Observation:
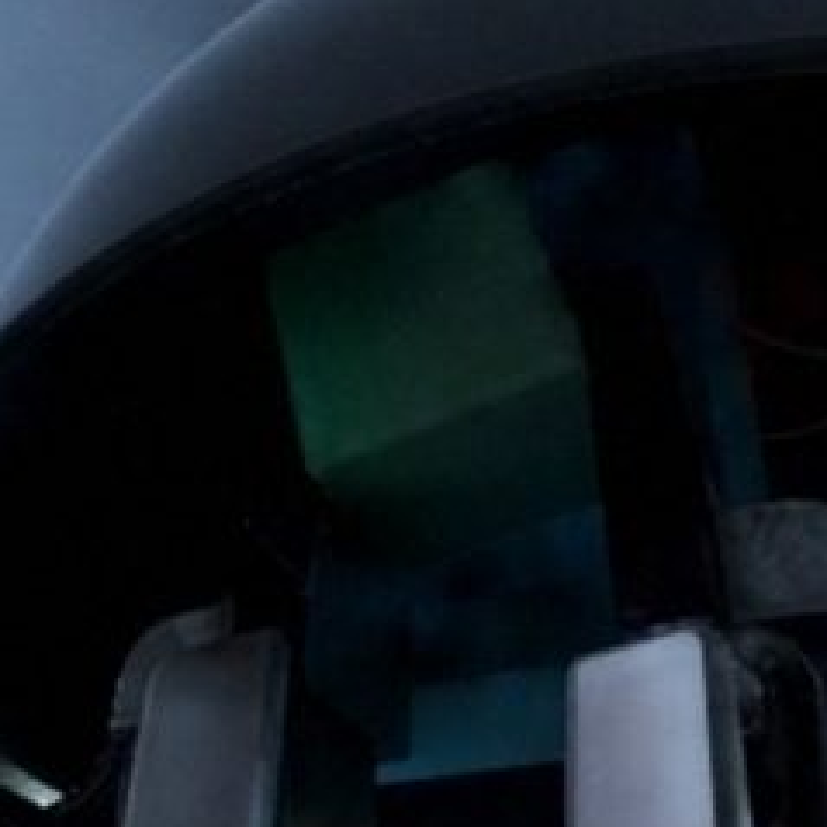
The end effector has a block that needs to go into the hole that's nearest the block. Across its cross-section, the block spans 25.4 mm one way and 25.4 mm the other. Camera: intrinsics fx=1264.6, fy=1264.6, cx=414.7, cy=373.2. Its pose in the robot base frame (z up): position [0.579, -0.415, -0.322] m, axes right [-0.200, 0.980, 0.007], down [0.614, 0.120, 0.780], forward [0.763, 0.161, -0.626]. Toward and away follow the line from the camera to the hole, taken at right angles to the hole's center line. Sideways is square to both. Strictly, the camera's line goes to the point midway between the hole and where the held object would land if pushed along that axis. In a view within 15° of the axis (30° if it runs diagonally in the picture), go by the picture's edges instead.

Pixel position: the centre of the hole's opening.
(508, 469)
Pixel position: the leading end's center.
(487, 434)
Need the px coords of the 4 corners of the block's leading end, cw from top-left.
(352, 384), (565, 298), (642, 493), (403, 583)
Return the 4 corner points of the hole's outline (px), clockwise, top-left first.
(394, 391), (630, 329), (648, 565), (379, 616)
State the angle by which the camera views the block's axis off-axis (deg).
32.5
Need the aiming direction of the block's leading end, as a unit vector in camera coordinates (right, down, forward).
[0.32, 0.50, 0.80]
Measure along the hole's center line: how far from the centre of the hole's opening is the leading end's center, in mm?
4.5 mm
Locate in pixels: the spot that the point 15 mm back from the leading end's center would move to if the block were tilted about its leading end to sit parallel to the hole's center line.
(424, 353)
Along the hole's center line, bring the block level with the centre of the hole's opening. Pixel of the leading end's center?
(504, 456)
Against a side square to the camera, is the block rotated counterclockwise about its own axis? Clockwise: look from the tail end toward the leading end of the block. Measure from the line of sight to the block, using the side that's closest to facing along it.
No
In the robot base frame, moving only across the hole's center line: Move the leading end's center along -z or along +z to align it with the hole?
+z
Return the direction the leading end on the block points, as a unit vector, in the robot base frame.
[0.86, 0.51, -0.11]
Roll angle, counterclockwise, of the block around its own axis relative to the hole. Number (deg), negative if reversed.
14.1
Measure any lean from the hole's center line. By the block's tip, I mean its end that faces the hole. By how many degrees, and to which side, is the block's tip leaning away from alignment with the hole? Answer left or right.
3.6 degrees, left
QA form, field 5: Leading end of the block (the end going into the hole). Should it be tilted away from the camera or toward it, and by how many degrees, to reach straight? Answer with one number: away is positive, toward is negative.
-9.1°
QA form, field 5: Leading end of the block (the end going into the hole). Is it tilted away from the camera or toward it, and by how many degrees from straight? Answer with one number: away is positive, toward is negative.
9.1°
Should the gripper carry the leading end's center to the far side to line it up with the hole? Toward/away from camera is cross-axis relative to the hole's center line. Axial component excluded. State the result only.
No
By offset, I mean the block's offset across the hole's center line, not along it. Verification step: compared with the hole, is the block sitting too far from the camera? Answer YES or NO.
YES
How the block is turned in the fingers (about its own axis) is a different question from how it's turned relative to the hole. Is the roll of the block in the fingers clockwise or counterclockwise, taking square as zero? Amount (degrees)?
12.0° counterclockwise
